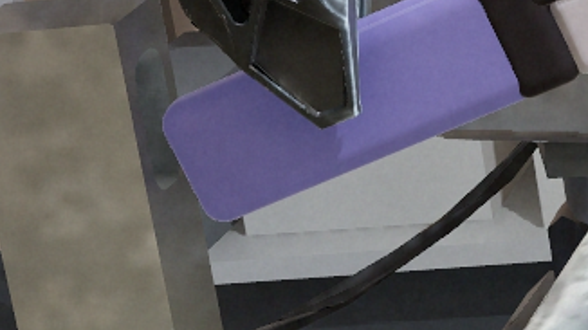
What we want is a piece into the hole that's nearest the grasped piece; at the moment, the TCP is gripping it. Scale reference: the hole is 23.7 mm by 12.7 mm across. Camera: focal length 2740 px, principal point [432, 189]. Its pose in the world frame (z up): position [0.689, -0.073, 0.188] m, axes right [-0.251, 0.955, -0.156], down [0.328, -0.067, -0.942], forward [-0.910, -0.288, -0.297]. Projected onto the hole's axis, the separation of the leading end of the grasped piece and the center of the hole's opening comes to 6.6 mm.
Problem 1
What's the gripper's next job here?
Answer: Swing the piece's back end 18 deg down in the image, pivoting on its leading end. Shift the piece 8.5 mm up in the image and 5.2 mm away from the camera. Then guide it straight in.
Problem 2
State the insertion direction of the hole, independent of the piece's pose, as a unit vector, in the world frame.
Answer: [0.00, -1.00, 0.00]
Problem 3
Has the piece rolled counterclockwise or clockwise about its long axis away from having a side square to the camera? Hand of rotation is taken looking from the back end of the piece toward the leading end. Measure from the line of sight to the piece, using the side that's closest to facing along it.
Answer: Counterclockwise
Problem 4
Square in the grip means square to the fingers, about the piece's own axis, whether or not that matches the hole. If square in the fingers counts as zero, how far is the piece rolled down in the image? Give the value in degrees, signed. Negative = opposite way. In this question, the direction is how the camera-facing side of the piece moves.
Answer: 2
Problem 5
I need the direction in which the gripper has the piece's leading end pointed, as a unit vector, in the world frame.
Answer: [0.09, -0.95, -0.29]
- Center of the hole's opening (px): [158, 118]
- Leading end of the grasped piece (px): [186, 167]
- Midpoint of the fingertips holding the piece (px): [353, 117]
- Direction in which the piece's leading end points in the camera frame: [-0.89, 0.36, 0.28]
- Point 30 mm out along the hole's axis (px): [325, 105]
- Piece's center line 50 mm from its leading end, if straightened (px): [474, 145]
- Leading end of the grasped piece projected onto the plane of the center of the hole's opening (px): [150, 169]
